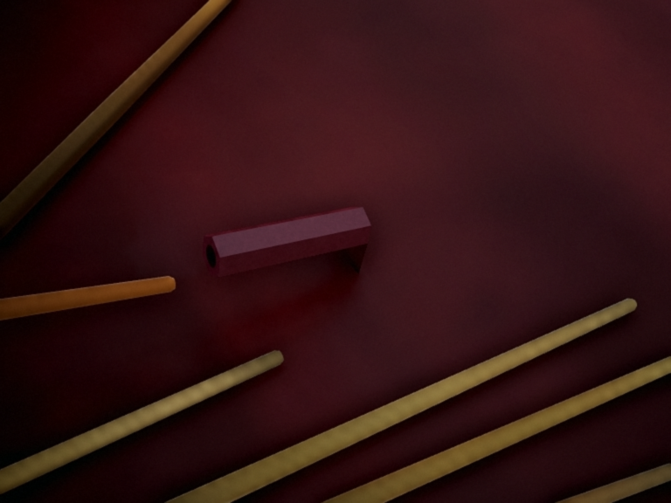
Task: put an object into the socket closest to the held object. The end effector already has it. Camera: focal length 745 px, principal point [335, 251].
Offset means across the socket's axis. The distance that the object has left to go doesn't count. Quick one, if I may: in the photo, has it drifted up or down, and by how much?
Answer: Down, 5.0 mm
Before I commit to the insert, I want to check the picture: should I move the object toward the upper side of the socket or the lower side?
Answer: Move it toward the upper side in the picture.
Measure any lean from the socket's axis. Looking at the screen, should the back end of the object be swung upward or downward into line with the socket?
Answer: downward
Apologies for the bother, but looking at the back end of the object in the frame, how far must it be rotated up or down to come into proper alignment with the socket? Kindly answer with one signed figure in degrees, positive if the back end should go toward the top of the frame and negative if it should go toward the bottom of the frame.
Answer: -4°
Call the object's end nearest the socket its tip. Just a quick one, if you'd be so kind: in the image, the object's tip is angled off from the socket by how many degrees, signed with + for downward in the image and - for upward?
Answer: +4°
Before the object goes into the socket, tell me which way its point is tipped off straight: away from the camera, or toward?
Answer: Away
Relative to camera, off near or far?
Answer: Far
